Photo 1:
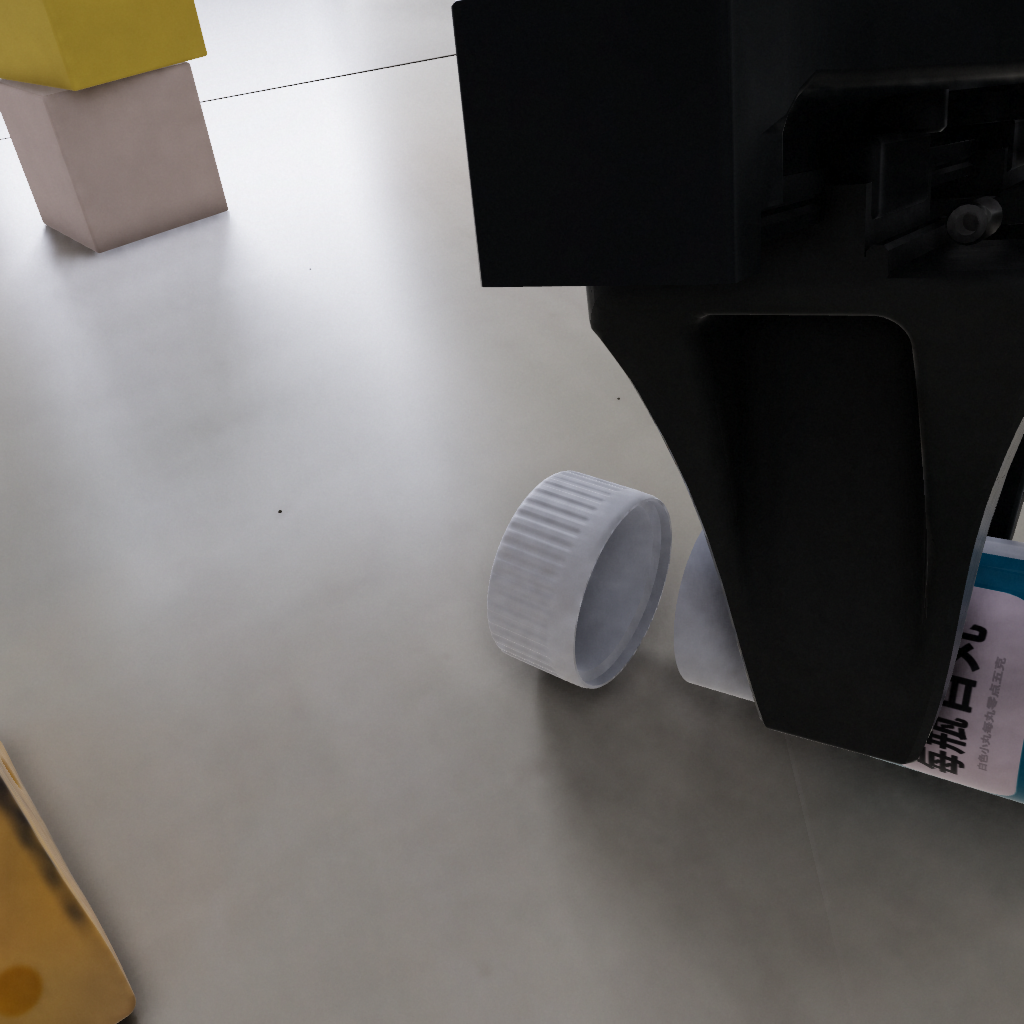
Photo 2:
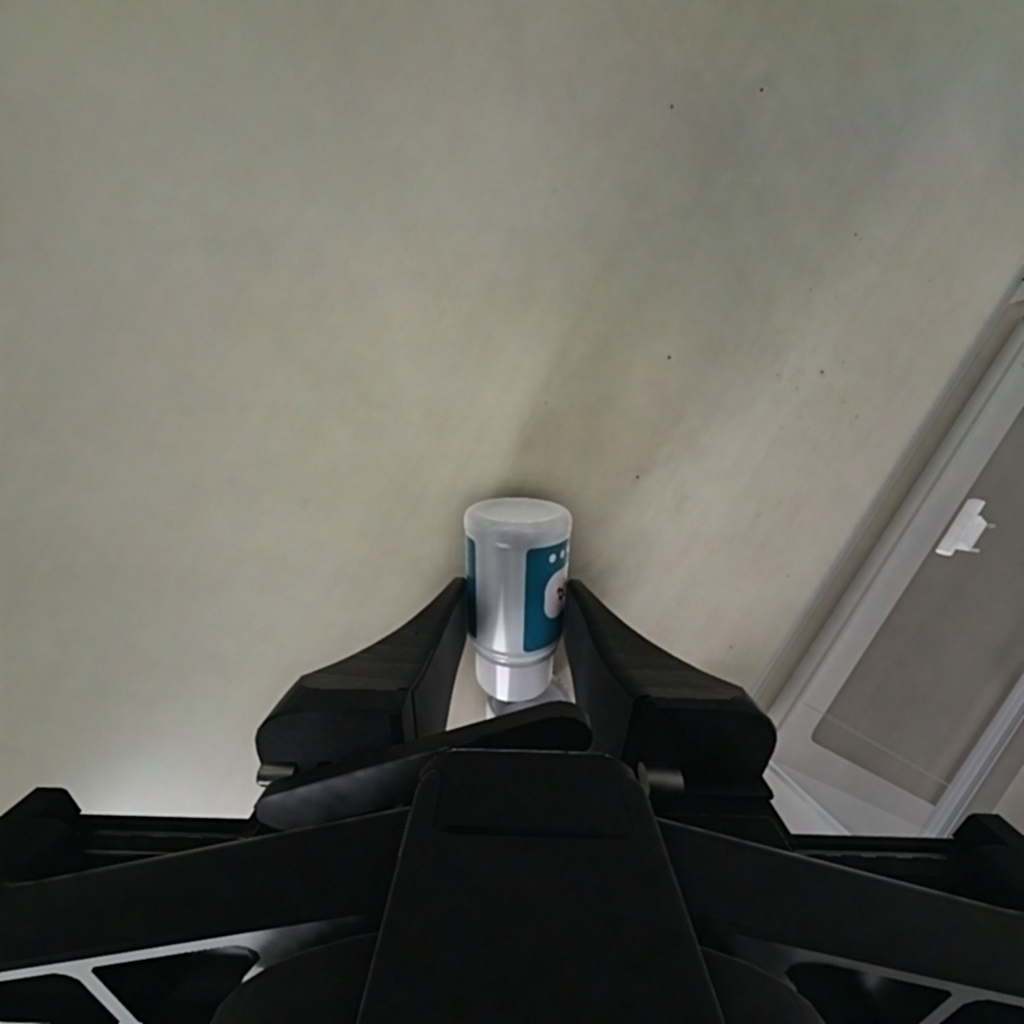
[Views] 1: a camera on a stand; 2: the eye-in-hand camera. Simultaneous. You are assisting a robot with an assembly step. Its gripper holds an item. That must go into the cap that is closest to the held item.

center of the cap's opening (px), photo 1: (625, 594)
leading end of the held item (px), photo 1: (712, 596)
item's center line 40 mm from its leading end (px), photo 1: (961, 655)
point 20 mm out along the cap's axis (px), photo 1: (732, 633)
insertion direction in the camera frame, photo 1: [-0.82, -0.29, 0.50]
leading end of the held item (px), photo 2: (514, 669)
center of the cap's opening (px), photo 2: (529, 695)
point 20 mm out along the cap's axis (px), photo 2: (530, 652)
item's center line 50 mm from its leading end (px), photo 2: (516, 557)
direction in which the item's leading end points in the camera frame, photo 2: [-0.02, 0.96, 0.27]
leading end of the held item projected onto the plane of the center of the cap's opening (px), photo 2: (513, 697)
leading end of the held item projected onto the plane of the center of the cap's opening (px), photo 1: (644, 571)
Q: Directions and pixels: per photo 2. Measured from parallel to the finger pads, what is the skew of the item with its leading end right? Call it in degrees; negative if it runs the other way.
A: 1
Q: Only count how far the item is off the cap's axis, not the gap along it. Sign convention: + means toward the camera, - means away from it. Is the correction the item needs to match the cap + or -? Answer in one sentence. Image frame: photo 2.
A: The correction is -.
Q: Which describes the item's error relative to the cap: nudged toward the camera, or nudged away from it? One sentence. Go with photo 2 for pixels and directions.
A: It's nudged toward the camera.
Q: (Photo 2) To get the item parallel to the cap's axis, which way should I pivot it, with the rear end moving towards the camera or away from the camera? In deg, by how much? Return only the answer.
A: away, 7°
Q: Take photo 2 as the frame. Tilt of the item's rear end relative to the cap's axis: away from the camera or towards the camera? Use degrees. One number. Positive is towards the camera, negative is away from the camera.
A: 7
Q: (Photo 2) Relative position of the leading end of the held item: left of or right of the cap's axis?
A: left
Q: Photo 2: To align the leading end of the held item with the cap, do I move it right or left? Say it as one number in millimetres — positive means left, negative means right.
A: -6.7
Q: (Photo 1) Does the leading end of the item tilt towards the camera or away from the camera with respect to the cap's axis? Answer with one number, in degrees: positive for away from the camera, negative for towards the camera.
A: 4
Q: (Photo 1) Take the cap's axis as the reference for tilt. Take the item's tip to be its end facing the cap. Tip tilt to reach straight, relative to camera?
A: 4° toward the camera.
